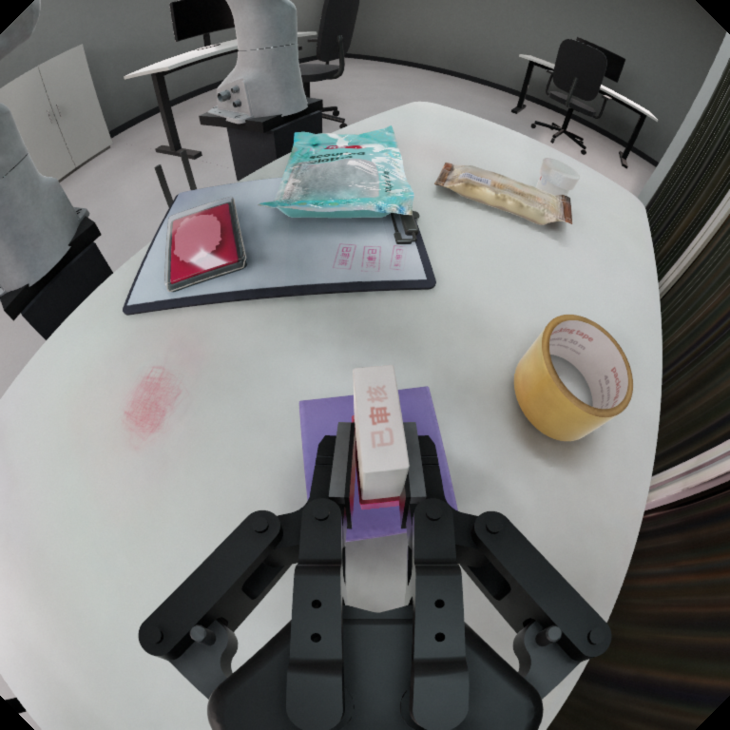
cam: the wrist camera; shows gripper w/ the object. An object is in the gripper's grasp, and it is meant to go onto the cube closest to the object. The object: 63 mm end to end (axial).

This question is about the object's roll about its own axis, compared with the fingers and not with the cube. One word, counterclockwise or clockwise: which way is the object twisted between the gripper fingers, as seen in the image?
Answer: counterclockwise
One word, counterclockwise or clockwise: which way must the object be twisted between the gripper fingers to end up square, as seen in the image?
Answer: clockwise
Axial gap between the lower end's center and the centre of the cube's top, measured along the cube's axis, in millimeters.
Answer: Unclear from nearly end-on: probably 0 to 14 mm. A look from the side would settle it.
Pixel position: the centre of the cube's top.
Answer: [376, 460]
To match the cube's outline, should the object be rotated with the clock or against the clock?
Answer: against
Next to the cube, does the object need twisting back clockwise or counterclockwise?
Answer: counterclockwise
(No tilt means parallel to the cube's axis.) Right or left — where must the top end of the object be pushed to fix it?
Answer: It must be pushed to the right.
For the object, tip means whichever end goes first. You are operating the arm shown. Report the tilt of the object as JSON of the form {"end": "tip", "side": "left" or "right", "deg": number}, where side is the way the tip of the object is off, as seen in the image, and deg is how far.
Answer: {"end": "tip", "side": "right", "deg": 4}
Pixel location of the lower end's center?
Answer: [376, 467]
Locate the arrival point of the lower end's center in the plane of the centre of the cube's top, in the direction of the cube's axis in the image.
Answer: [376, 468]
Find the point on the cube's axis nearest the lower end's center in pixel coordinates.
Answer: [376, 458]
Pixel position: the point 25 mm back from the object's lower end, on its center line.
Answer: [377, 452]
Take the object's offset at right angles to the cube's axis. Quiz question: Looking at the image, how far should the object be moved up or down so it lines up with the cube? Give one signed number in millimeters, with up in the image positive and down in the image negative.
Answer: +4.0 mm
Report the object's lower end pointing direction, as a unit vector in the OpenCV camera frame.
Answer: [0.02, 0.51, 0.86]
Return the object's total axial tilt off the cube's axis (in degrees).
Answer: 4°
